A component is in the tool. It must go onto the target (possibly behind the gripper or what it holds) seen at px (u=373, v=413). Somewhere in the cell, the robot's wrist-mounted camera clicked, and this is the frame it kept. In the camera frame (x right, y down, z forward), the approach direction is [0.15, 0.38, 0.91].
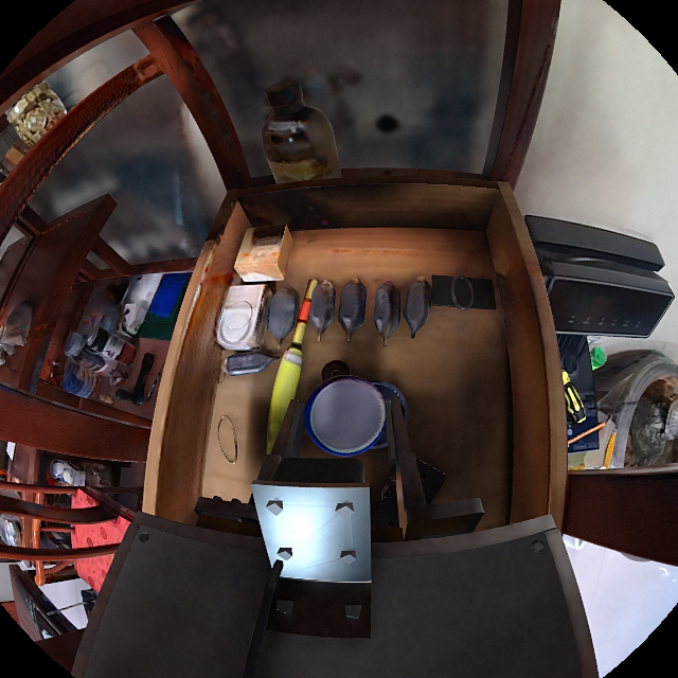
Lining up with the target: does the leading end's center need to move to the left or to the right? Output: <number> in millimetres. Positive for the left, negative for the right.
-15.0
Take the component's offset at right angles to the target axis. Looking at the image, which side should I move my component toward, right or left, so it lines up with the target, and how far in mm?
Right, 15.0 mm
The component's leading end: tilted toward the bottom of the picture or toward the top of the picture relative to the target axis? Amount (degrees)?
5° down
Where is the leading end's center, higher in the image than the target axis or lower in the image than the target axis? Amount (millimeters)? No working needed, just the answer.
3.6 mm lower
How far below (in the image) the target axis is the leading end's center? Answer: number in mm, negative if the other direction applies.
3.6
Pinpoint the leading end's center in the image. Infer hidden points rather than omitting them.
[345, 416]
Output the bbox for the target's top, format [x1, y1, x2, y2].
[337, 379, 408, 449]
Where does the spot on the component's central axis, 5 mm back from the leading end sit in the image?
[344, 414]
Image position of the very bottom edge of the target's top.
[373, 449]
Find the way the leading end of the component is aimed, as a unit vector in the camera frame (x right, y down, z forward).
[0.11, 0.46, 0.88]
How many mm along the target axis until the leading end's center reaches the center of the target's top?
Can't tell exactly from nearly end-on: probably 11 to 31 mm. A side view would settle it.
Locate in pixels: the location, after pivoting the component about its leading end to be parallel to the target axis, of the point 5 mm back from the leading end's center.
[344, 414]
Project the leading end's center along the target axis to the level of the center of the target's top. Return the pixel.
[349, 420]
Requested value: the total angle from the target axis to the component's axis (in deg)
5
